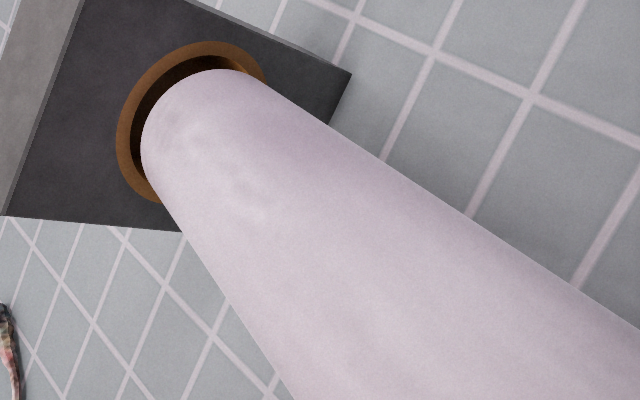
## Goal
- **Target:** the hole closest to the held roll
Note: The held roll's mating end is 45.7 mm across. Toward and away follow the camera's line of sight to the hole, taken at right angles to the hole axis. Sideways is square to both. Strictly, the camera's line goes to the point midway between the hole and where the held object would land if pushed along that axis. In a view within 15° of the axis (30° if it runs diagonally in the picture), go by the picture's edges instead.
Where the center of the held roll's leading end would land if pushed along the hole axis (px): (196, 128)
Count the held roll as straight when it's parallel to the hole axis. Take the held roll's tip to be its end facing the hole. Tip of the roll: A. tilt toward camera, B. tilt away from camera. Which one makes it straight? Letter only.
A
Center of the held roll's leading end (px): (215, 142)
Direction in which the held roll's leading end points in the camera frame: [-0.45, -0.39, 0.80]
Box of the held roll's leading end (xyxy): [139, 68, 283, 210]
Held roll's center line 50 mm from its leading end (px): (283, 209)
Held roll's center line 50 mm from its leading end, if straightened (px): (323, 224)
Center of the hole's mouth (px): (198, 127)
